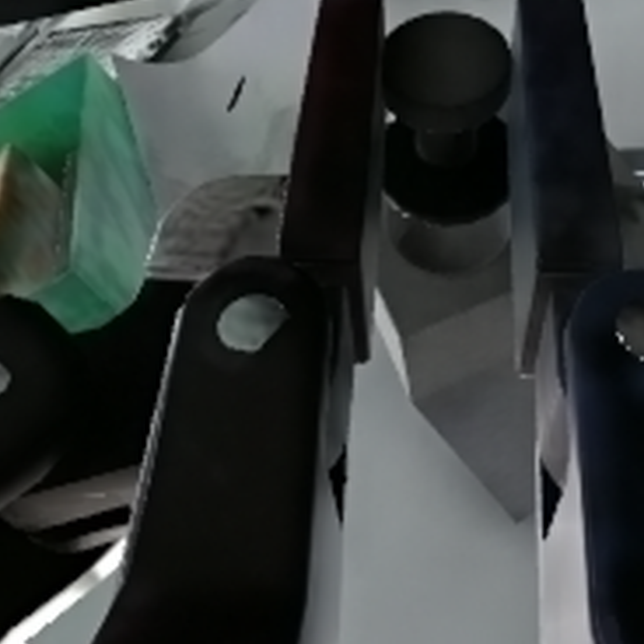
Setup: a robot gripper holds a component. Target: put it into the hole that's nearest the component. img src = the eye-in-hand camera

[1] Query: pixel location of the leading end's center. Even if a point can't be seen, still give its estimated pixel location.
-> [447, 167]
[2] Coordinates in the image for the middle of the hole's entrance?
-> [448, 219]
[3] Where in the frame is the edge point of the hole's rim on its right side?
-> [512, 216]
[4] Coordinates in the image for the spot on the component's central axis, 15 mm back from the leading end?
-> [445, 94]
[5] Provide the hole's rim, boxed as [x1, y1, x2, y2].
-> [387, 169, 511, 274]
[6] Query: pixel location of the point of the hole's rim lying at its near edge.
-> [452, 275]
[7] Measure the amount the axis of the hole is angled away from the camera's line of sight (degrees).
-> 33
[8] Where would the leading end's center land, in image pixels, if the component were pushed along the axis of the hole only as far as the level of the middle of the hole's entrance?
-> [453, 273]
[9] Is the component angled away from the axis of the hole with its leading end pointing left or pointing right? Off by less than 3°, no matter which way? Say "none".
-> none
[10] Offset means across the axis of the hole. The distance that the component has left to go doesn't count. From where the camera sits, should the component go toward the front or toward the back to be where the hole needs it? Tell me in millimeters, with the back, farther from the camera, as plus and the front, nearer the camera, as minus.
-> +10.5 mm
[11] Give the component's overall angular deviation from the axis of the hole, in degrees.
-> 1
